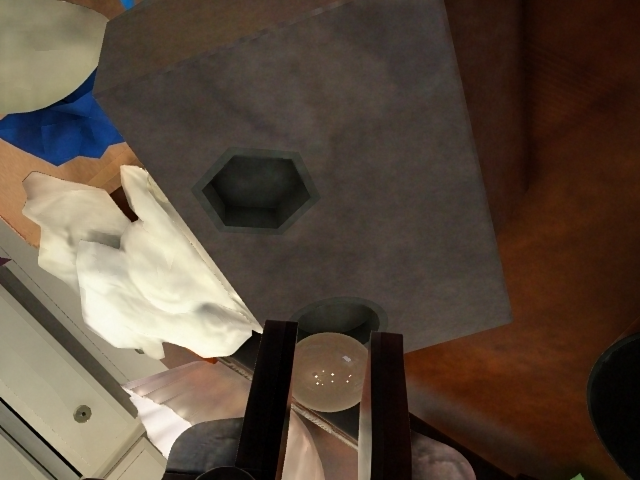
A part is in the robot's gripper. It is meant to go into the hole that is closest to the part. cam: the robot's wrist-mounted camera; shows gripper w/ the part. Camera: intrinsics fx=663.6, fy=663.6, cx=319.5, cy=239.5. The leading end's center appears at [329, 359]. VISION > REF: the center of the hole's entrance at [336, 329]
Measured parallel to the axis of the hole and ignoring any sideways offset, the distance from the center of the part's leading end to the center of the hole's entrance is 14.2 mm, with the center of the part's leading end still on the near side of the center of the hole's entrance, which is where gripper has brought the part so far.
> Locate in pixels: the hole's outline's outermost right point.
[379, 322]
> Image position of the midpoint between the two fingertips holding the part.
[329, 360]
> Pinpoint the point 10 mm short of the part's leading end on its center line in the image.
[328, 391]
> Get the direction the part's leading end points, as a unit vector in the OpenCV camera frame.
[0.05, -0.51, 0.86]
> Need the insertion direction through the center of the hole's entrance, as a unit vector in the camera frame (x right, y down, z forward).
[-0.12, -0.72, 0.68]
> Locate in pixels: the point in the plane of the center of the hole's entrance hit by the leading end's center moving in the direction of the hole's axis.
[322, 308]
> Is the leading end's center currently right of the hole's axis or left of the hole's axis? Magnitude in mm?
Left, 3 mm
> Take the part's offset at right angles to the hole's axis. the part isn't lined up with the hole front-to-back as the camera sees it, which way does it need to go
back, away from the camera
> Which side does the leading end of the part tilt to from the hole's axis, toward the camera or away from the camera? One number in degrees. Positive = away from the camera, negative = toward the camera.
+16.8
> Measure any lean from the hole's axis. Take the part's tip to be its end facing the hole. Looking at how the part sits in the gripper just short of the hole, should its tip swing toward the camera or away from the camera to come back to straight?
Its tip should swing 16.8° toward the camera.
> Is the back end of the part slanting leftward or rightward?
It slants leftward.
